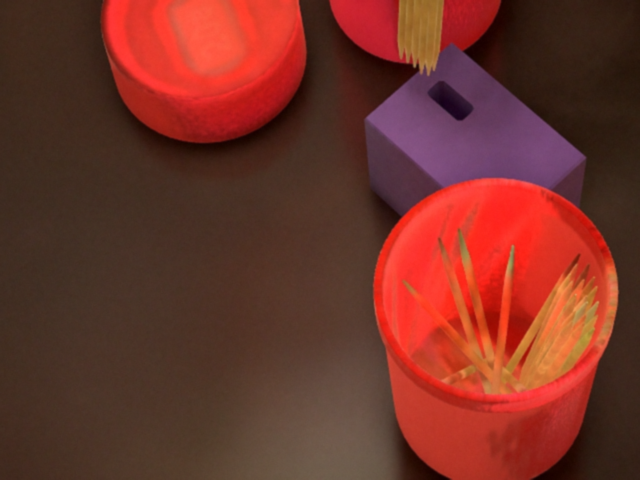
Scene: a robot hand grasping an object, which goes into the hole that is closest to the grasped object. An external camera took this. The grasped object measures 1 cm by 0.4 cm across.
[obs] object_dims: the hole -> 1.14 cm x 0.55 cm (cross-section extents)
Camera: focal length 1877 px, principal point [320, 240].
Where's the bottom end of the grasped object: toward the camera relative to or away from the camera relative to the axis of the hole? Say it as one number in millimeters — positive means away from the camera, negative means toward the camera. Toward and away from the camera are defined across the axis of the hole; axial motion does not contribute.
4.0

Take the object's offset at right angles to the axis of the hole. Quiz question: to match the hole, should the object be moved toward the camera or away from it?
Toward it

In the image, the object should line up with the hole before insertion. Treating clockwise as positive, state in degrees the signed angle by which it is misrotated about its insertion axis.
-6°

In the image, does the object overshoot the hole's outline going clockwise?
No.

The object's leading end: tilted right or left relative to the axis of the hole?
left

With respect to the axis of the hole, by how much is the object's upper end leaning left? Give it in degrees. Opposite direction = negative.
-3

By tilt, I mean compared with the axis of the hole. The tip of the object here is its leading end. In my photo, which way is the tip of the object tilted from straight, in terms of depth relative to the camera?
Toward the camera

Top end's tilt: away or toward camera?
away
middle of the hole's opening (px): [450, 100]
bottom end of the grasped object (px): [417, 66]
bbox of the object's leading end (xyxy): [398, 51, 435, 80]
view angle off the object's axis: 32 degrees
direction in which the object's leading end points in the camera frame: [0.01, 0.46, 0.89]
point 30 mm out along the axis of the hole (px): [450, 35]

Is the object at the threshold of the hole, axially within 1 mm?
no
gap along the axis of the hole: 9.7 mm
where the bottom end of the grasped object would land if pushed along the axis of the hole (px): [417, 86]
